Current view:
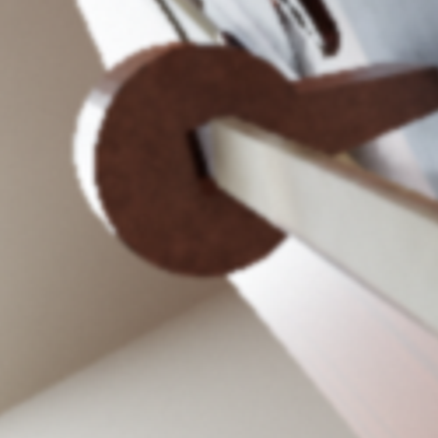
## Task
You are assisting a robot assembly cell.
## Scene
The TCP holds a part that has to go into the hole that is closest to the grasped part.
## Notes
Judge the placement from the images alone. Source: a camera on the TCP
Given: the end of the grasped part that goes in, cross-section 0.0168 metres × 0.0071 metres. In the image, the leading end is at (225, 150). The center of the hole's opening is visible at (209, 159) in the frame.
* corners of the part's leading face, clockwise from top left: (209, 118), (234, 115), (240, 182), (215, 185)
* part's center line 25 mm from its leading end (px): (246, 163)
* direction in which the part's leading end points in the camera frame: [-0.22, 0.06, 0.97]
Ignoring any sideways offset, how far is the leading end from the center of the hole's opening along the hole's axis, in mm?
Can't tell exactly when looking along the axis: roughly 12 to 46 mm. A look from the side would help.
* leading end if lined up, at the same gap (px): (226, 168)
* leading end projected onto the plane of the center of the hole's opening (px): (208, 143)
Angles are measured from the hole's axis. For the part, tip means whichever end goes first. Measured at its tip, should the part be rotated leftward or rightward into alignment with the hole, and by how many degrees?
Leftward, 2°
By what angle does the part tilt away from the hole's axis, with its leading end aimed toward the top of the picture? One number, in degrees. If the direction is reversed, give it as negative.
1
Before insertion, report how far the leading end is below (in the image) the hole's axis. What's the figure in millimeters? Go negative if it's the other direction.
-4.3
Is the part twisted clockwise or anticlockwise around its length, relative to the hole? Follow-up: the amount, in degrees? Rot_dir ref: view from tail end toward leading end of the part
10° clockwise
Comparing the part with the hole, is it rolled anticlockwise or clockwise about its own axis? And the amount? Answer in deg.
10° clockwise
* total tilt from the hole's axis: 2°
